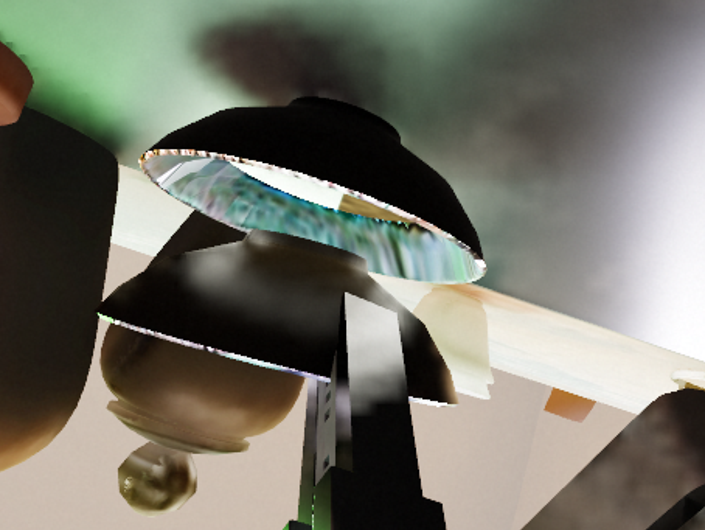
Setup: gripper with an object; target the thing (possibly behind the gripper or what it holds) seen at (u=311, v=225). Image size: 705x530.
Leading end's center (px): (308, 246)
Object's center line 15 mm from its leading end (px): (292, 307)
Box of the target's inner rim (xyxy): [147, 156, 477, 281]
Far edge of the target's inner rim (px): (303, 251)
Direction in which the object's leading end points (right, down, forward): [0.25, -0.95, 0.17]
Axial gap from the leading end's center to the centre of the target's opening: 4.8 mm
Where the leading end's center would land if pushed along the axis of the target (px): (314, 227)
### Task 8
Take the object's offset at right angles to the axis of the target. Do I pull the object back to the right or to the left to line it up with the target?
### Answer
left
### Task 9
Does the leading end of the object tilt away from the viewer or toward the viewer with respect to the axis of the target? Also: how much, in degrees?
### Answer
Toward, 3°
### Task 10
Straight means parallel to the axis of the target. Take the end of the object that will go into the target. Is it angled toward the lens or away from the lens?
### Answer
Toward the lens
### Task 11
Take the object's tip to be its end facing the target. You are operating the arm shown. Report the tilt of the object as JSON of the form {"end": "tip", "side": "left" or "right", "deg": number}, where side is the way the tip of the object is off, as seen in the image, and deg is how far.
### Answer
{"end": "tip", "side": "left", "deg": 3}
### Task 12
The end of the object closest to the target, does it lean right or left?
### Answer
It leans left.
